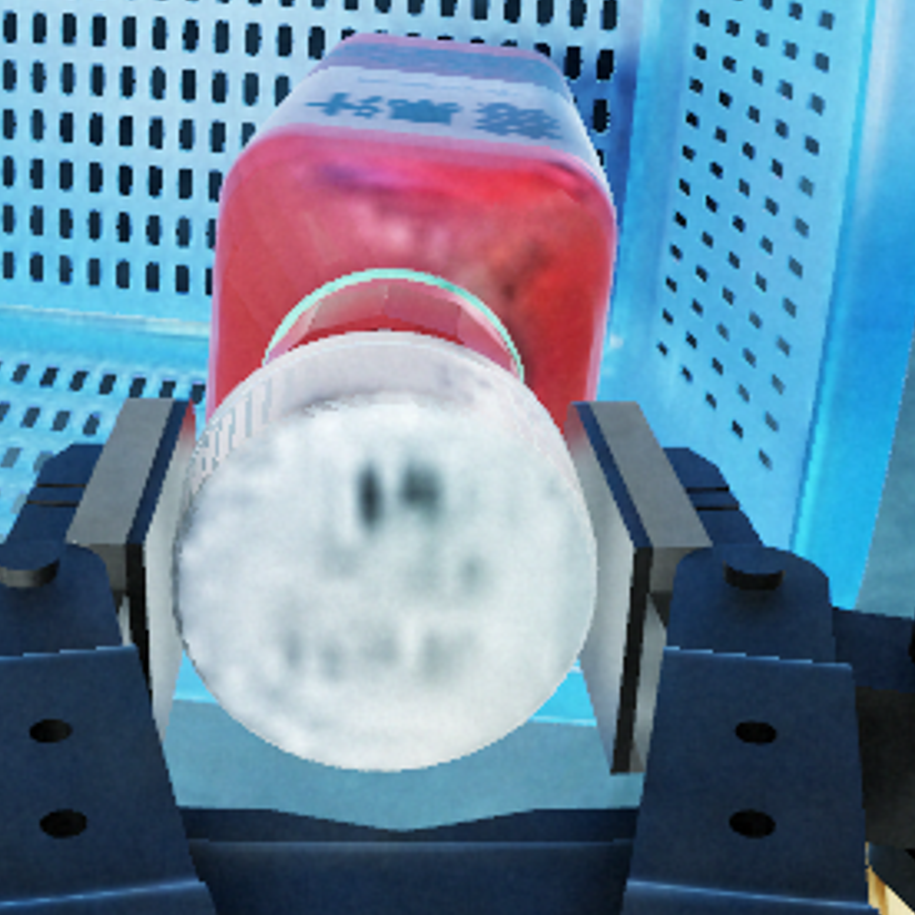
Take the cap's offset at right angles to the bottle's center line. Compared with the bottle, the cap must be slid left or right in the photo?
Left
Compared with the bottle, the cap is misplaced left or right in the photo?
Right
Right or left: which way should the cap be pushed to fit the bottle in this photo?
It should be pushed to the left.
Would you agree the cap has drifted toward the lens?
Yes
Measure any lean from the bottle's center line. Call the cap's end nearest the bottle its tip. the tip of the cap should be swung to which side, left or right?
right
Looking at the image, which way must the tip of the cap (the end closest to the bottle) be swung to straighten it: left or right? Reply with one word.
right
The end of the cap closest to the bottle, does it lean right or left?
It leans left.
